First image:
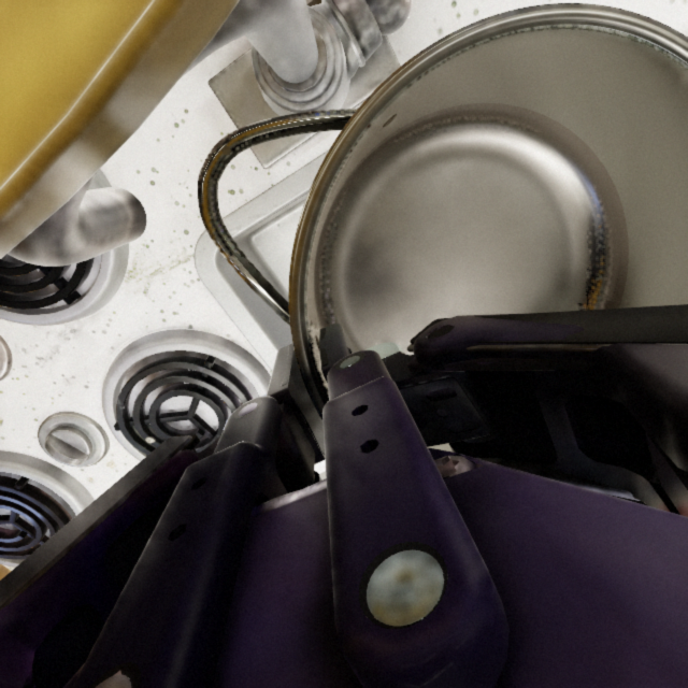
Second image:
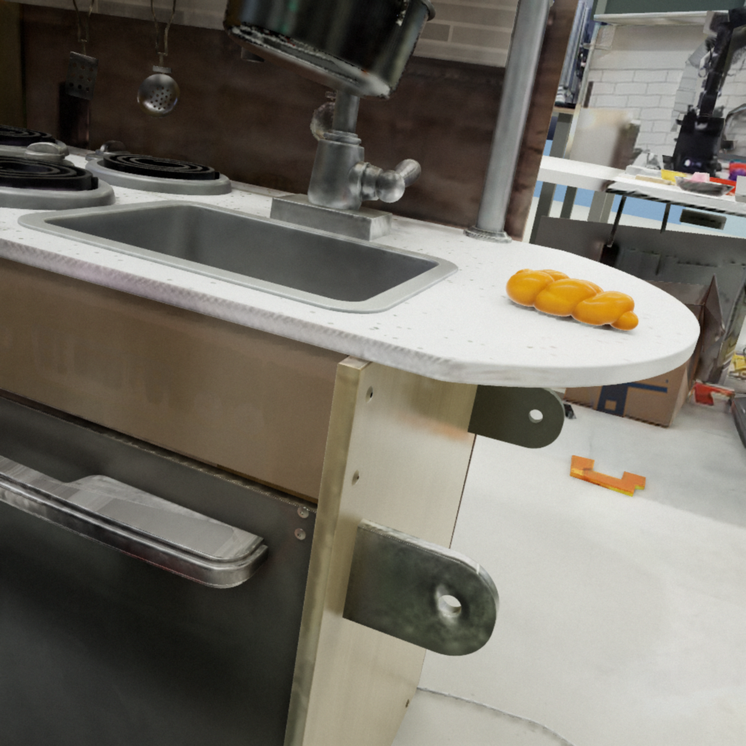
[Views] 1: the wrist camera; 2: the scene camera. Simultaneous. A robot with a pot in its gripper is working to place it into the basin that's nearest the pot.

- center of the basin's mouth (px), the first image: (414, 271)
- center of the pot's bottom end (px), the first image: (459, 278)
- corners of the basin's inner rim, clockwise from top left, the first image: (206, 255), (537, 43), (610, 285), (331, 423)
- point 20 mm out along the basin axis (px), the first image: (420, 280)
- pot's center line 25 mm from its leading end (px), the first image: (485, 284)
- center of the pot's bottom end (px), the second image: (307, 72)
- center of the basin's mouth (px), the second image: (253, 242)
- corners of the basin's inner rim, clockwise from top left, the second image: (31, 218), (188, 202), (445, 262), (356, 304)
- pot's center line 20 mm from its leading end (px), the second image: (317, 40)
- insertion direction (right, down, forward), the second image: [-0.15, 0.92, 0.36]
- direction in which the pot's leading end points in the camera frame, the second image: [-0.35, 0.90, 0.26]
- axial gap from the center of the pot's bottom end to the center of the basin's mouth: 111.5 mm
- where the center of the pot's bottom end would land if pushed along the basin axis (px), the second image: (289, 240)
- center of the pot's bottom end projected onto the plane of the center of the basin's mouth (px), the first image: (411, 225)
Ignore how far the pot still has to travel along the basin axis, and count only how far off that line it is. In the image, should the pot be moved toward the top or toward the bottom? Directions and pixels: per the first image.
Bottom
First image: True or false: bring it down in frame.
True
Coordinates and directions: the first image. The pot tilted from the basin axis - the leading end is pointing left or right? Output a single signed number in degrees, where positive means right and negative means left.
-3
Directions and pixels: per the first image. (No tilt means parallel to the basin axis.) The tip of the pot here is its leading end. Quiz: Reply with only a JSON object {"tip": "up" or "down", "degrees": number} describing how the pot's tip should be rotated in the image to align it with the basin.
{"tip": "up", "degrees": 13}
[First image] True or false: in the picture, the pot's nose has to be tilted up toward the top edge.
True
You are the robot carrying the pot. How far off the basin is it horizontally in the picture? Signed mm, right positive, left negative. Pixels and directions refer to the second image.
+24.2 mm
